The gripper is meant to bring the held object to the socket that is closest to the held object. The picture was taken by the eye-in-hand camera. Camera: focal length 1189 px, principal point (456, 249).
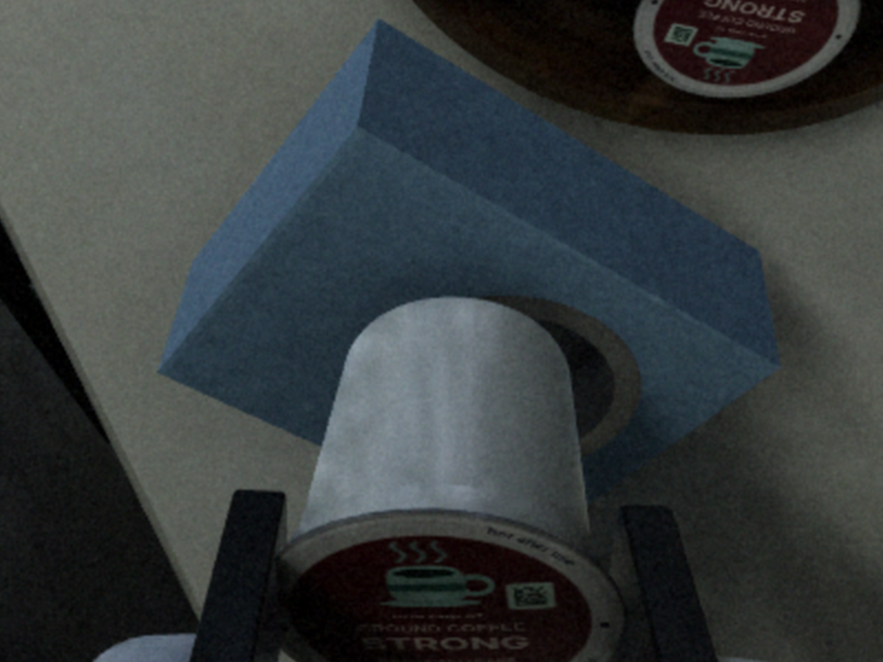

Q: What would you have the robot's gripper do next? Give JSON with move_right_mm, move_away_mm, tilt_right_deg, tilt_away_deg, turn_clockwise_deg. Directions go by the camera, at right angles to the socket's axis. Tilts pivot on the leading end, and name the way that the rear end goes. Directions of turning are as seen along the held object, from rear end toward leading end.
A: {"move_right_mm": 8.6, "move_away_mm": 22.6, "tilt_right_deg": 0, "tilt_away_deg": -1, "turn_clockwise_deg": 0}
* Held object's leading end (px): (457, 370)
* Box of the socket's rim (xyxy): [400, 315, 613, 455]
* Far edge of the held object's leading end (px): (455, 438)
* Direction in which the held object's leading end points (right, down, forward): [0.06, -0.69, 0.72]
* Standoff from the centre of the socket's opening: 15.7 mm
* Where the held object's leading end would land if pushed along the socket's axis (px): (463, 301)
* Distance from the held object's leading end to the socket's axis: 24.2 mm
